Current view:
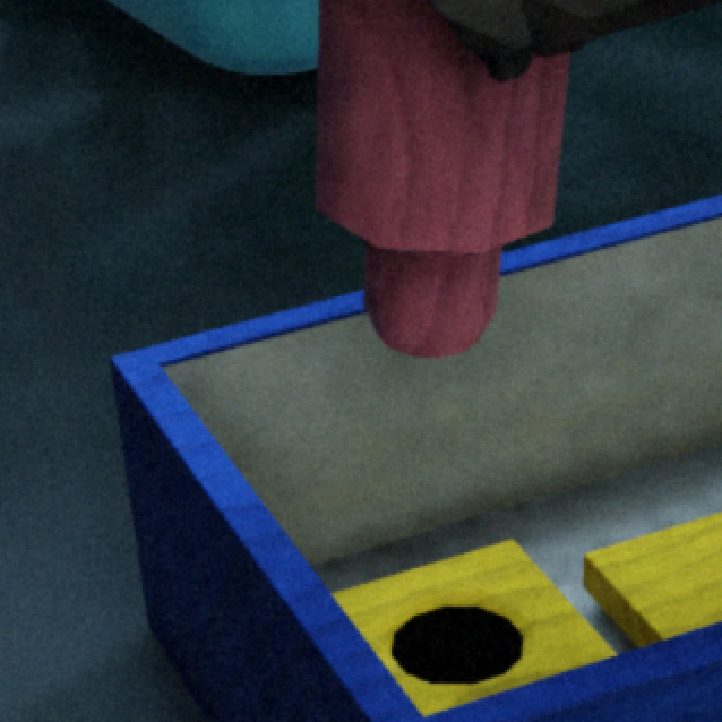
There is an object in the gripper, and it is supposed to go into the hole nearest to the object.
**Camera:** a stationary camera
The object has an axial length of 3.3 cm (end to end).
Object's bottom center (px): (428, 334)
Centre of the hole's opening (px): (457, 636)
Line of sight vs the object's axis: 61°
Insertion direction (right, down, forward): [0.07, 0.74, 0.66]
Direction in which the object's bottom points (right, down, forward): [-0.01, 0.74, 0.67]
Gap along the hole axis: 29.2 mm
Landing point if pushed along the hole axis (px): (437, 638)
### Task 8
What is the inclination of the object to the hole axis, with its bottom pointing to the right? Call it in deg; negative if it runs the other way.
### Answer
-5
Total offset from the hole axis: 1.7 mm
